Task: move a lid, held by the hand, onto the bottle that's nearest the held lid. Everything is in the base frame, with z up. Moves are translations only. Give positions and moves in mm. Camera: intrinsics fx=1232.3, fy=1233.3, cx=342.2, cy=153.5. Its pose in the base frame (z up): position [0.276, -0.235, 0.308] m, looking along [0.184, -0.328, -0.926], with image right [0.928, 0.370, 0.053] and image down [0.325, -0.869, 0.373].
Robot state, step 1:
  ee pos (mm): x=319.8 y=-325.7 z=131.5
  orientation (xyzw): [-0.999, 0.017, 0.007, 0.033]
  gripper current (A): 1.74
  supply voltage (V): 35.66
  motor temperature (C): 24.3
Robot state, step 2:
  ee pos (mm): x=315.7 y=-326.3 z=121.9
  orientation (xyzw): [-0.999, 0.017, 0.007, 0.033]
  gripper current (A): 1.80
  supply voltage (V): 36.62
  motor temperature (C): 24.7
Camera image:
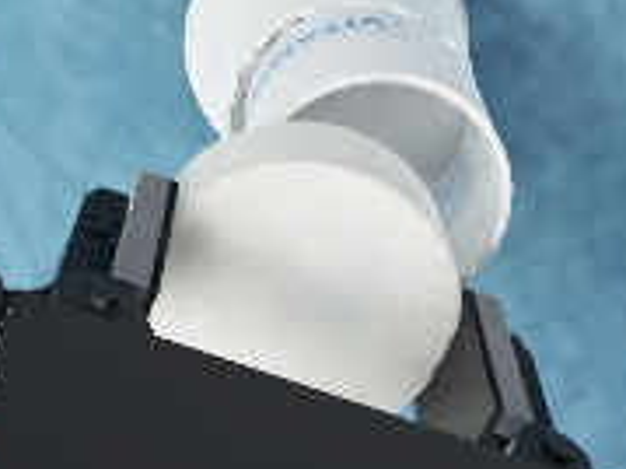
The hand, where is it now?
x=315.7 y=-326.3 z=121.9
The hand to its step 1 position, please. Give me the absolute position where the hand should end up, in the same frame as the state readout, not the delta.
x=319.8 y=-325.7 z=131.5
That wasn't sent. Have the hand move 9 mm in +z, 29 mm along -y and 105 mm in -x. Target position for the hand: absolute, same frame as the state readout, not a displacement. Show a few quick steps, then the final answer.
Now at x=315.7 y=-326.3 z=121.9
Move by x=-105.0 y=-29.0 z=9.0
x: 315.7 - 105.0 = 210.7
y: -326.3 - 29.0 = -355.3
z: 121.9 + 9.0 = 130.9
Answer: x=210.7 y=-355.3 z=130.9
